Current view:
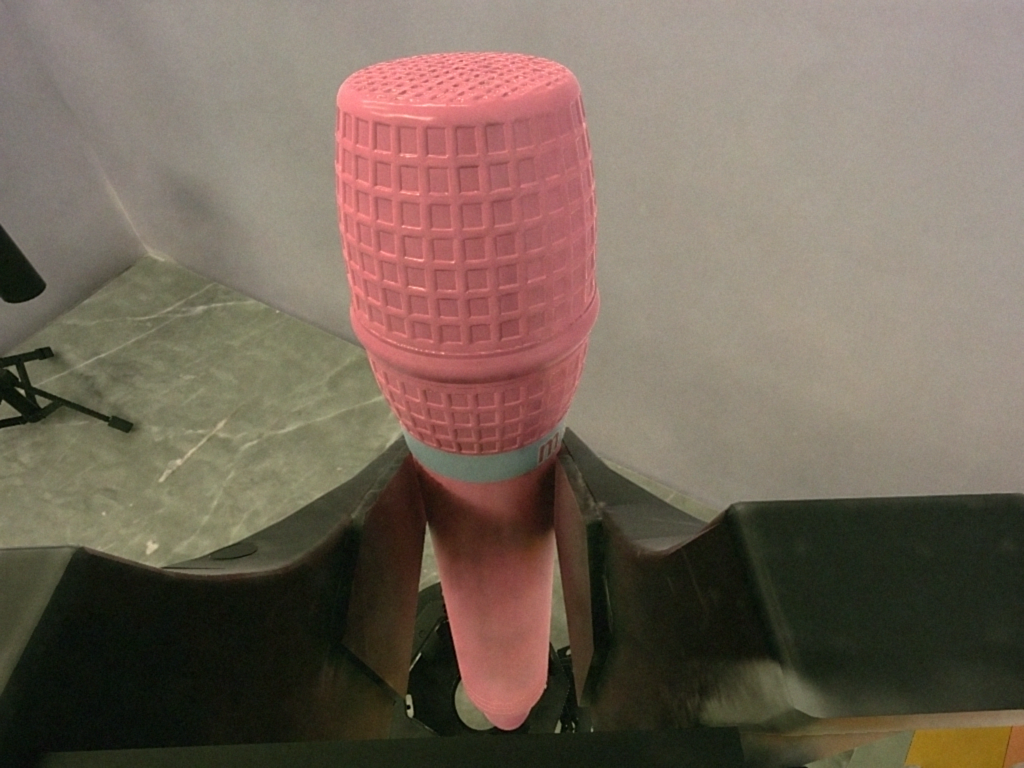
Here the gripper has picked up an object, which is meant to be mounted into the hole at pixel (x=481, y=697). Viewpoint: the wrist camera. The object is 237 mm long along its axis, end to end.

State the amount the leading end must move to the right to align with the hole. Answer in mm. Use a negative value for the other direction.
-13.7

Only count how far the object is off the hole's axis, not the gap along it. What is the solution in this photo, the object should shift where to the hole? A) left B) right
A

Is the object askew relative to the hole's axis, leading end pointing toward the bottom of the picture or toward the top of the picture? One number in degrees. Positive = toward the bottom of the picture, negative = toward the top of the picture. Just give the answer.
12.9

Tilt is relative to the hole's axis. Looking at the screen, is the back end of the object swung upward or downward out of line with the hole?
upward

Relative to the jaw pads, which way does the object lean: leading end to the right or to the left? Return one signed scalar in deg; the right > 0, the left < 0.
-0.1

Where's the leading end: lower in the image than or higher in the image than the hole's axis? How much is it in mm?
lower, 10.8 mm
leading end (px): (507, 709)
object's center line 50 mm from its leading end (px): (503, 654)
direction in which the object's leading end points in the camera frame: [0.02, 0.76, 0.64]

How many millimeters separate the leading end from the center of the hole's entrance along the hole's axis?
Unclear from nearly end-on: probably 26 to 59 mm. A side view would settle it.
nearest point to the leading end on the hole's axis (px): (475, 680)
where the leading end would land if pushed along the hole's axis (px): (508, 722)
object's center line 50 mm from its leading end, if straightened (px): (505, 689)
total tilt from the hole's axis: 13.0 degrees
